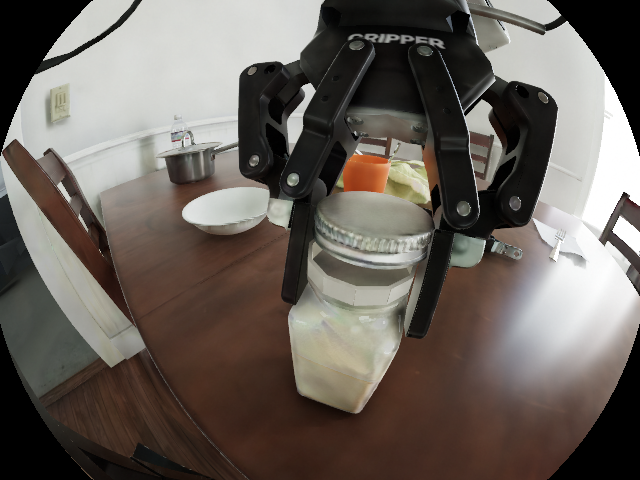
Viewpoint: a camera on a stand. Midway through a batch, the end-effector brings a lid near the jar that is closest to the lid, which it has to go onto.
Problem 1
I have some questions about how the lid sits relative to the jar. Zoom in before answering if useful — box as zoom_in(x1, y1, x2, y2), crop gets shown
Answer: zoom_in(260, 120, 470, 330)
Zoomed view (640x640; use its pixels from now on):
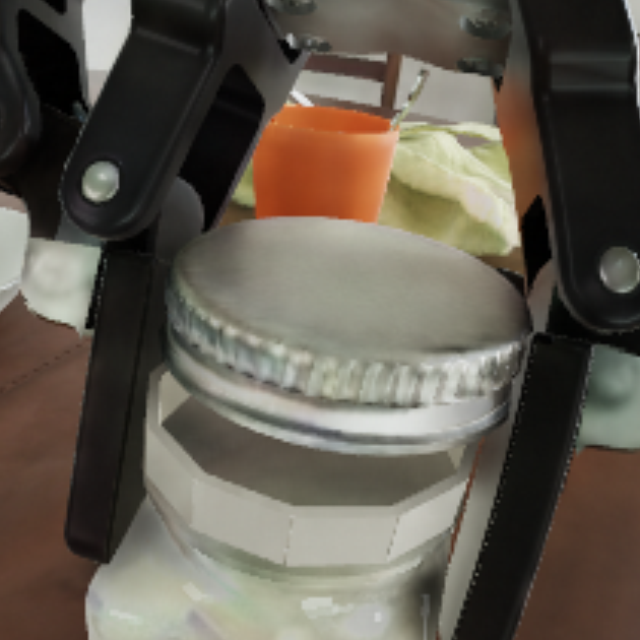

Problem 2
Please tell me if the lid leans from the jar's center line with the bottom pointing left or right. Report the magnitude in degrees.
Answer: left, 1°

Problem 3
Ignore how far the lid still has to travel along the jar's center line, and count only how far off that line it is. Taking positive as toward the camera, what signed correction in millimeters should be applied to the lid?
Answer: +9.4 mm

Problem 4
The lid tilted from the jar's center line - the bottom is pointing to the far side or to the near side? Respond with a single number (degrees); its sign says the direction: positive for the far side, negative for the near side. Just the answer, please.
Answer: -1

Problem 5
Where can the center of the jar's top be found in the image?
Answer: (316,401)

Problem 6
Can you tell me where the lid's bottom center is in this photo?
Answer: (342,348)

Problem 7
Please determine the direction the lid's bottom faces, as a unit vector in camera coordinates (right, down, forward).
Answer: [-0.04, 0.86, 0.50]

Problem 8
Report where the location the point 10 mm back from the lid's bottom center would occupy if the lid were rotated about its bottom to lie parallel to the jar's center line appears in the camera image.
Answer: (353,272)

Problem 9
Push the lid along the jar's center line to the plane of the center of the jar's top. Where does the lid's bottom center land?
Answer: (339,363)
